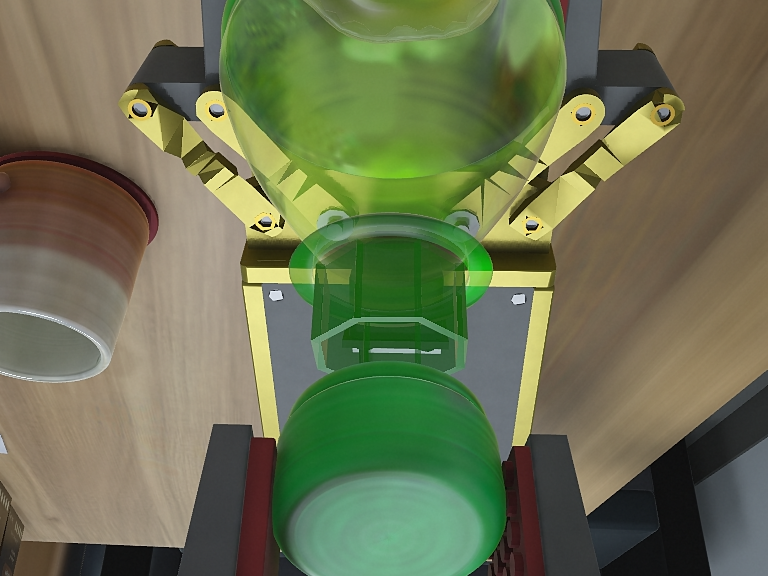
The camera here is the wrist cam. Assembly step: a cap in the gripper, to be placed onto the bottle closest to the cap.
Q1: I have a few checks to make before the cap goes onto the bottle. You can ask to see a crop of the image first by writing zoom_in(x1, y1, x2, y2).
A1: zoom_in(210, 116, 670, 576)
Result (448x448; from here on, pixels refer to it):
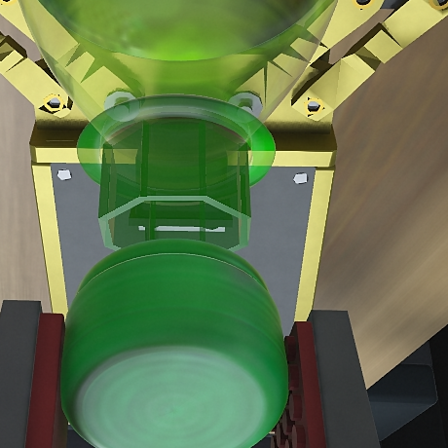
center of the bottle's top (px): (175, 232)
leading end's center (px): (172, 309)
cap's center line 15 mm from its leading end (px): (173, 397)
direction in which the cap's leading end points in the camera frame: [-0.01, -0.60, 0.80]
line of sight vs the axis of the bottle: 63°
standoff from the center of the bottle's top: 13.4 mm
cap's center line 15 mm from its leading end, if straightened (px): (171, 416)
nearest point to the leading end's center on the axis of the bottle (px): (174, 315)
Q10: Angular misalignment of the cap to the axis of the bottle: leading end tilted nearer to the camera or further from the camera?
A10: further
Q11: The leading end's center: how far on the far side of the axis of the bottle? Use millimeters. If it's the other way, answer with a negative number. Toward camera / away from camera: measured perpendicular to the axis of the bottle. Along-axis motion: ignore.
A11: -2.2
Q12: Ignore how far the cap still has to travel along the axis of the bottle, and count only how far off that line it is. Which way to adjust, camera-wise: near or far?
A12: Far.
